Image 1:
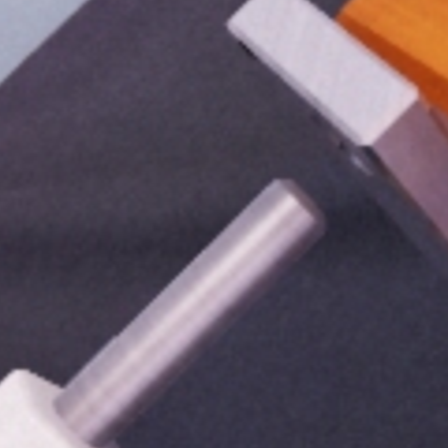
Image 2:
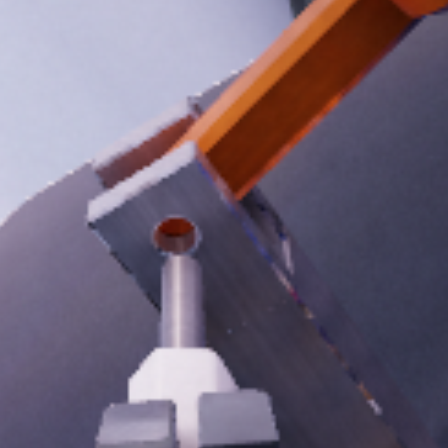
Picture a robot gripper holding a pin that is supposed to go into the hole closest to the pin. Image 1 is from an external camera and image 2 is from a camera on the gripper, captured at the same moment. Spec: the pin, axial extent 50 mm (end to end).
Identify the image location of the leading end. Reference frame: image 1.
[308, 197]
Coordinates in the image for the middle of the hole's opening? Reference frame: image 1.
[342, 144]
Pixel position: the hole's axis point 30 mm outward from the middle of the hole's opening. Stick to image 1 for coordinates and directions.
[89, 395]
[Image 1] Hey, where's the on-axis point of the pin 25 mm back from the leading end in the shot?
[101, 401]
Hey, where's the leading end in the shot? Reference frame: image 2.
[181, 269]
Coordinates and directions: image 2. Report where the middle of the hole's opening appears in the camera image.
[175, 236]
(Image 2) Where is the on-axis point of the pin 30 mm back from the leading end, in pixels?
[182, 394]
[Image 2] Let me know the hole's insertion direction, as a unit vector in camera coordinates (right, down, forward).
[0.05, -0.56, 0.82]
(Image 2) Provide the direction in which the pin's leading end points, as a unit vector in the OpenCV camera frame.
[0.05, -0.56, 0.83]
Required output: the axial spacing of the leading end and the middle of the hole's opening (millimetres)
5.1 mm
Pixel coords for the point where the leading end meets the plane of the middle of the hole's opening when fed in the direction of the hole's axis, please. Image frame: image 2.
[181, 251]
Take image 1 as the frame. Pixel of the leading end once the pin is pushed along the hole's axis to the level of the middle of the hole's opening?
[351, 155]
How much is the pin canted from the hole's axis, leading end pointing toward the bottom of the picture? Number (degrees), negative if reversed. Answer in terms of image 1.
0
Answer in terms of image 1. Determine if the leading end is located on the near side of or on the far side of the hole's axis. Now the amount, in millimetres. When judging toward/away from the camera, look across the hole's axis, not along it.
Far side, 2.4 mm
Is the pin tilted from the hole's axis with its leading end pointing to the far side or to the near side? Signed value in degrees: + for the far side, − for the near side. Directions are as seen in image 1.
0
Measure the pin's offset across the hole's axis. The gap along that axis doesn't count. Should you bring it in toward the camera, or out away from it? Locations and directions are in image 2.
In toward the camera
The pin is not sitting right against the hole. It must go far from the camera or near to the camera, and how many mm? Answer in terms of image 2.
Near to the camera, by 2.5 mm.
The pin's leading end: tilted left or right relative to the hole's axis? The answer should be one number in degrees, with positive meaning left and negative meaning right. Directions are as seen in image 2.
0
